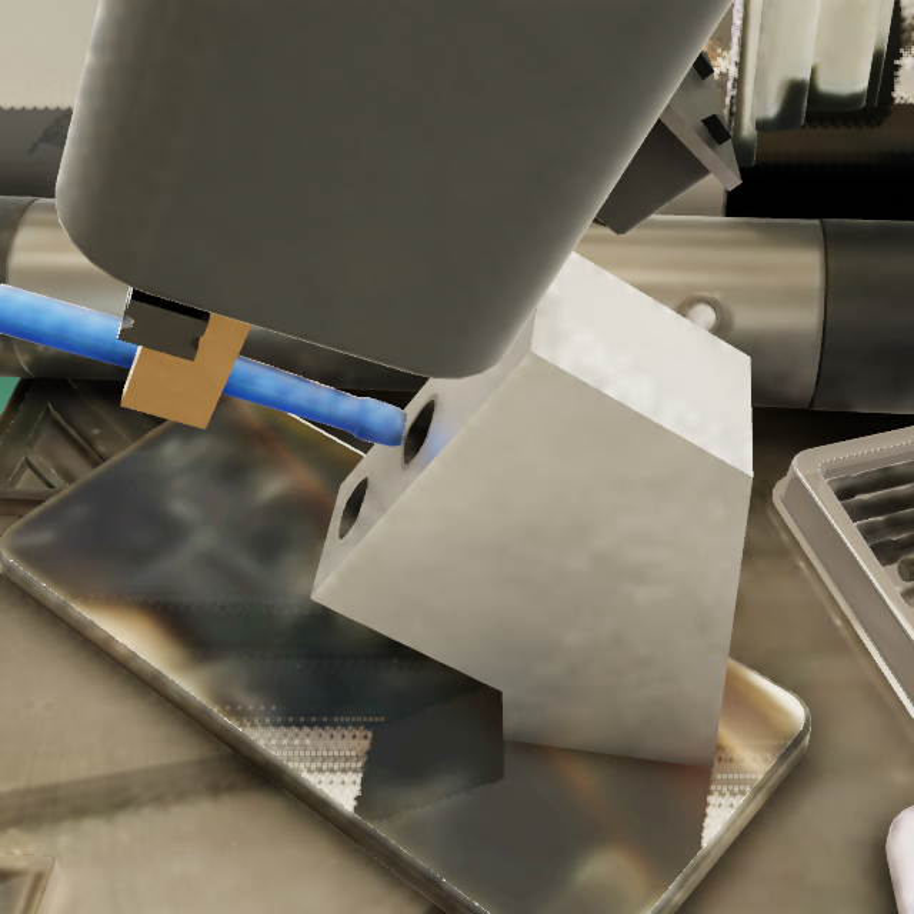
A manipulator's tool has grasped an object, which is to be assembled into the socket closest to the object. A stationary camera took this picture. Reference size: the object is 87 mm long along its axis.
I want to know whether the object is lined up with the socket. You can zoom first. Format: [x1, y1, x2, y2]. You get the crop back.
[270, 290, 500, 520]
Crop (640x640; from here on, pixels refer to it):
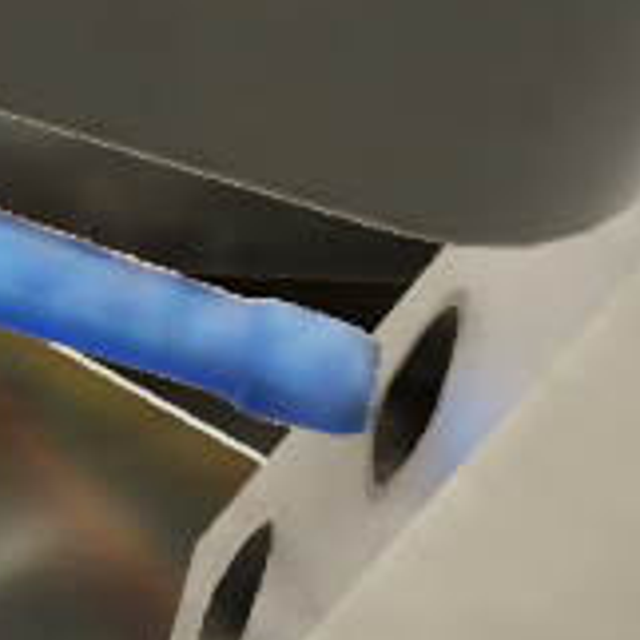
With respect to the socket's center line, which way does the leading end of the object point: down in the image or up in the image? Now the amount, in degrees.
11° up
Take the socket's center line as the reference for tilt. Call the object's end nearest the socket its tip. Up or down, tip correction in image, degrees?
Down 11°
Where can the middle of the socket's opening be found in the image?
(412, 398)
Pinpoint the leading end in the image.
(381, 391)
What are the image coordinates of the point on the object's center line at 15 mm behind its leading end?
(142, 319)
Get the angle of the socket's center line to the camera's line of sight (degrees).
76
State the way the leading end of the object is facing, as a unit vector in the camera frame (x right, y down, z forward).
[0.91, 0.27, 0.31]
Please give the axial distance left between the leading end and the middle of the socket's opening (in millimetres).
1.9
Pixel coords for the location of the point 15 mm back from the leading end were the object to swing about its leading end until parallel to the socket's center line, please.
(159, 273)
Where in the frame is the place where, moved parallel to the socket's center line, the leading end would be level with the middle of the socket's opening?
(408, 405)
